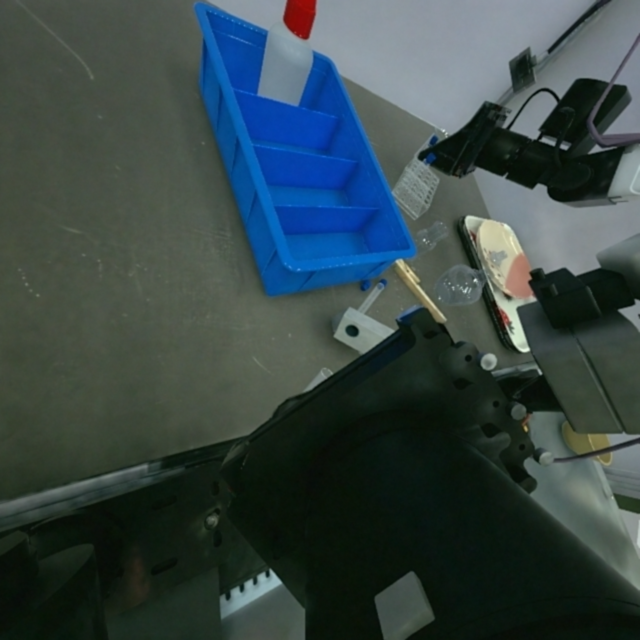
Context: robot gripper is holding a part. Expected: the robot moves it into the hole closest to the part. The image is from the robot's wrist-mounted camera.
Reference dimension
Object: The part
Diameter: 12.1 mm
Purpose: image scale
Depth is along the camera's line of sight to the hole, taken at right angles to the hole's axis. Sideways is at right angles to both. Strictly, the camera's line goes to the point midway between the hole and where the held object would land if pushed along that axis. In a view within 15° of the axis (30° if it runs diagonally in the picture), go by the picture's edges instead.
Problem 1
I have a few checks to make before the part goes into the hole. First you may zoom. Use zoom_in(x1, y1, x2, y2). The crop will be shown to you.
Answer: zoom_in(270, 310, 370, 410)
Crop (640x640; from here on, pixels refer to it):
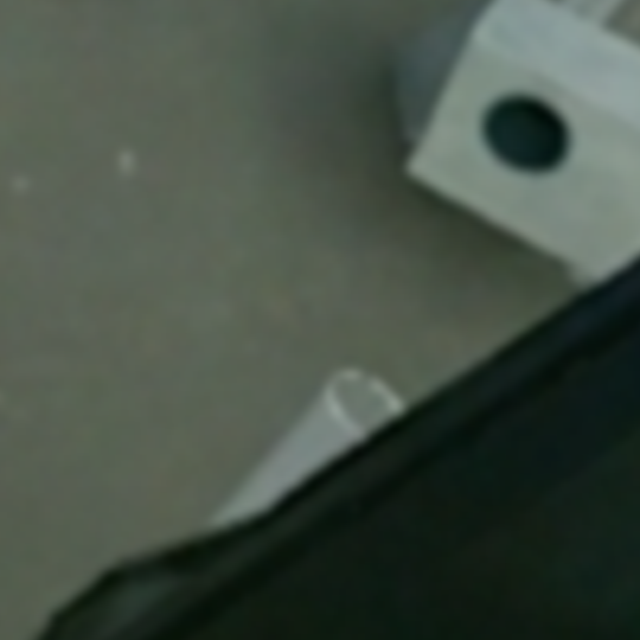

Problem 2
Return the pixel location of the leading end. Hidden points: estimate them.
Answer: (366, 406)

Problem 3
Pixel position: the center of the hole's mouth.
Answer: (525, 134)

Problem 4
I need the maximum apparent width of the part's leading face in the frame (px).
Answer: 87 px

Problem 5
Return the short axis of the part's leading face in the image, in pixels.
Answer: 51 px

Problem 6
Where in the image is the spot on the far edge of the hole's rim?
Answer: (508, 163)

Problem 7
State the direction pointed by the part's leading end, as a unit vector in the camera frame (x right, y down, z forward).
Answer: [0.55, -0.47, 0.69]

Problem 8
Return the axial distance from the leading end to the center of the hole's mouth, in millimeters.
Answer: 78 mm

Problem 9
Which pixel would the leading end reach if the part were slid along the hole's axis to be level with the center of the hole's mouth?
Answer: (529, 133)

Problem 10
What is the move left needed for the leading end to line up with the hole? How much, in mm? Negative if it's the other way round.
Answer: 0

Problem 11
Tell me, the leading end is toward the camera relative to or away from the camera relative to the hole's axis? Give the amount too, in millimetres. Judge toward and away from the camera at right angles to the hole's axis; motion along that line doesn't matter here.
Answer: toward, 1 mm
